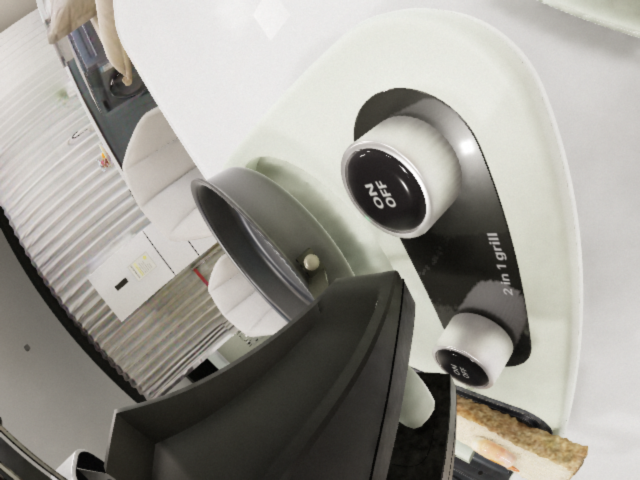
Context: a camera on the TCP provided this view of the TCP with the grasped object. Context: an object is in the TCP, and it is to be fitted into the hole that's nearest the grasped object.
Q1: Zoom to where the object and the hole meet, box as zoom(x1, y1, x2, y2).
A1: zoom(150, 70, 510, 430)
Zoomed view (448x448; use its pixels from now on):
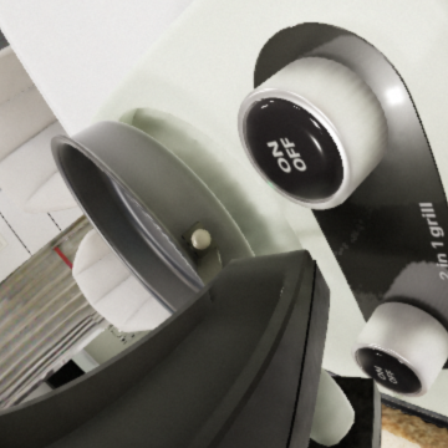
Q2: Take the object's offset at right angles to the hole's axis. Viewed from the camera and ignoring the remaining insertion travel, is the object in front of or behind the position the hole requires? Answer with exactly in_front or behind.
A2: behind
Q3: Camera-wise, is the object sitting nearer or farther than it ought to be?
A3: farther
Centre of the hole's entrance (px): (202, 231)
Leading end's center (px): (176, 221)
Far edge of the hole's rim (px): (174, 251)
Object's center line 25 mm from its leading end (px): (145, 247)
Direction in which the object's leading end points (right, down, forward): [0.69, -0.61, 0.38]
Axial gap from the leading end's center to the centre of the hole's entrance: 2.5 mm
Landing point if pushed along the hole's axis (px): (179, 218)
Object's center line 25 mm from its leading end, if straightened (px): (145, 247)
